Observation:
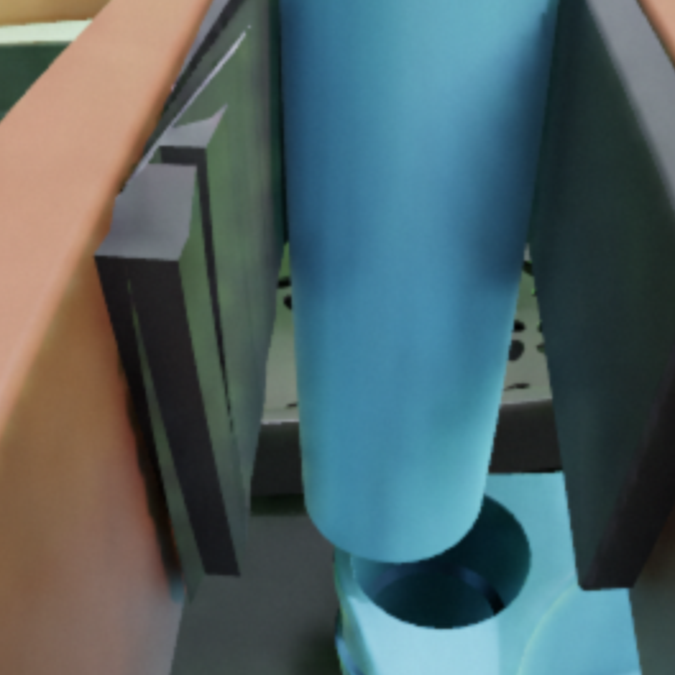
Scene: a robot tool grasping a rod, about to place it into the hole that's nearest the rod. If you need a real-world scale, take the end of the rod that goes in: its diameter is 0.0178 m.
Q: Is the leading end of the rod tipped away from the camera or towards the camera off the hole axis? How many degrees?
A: towards, 4°
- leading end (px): (392, 500)
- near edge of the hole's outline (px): (435, 627)
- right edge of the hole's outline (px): (530, 556)
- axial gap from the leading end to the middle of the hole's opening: 0.97 cm
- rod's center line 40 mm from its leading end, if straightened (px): (409, 165)
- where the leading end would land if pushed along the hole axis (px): (389, 550)
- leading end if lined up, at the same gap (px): (448, 501)
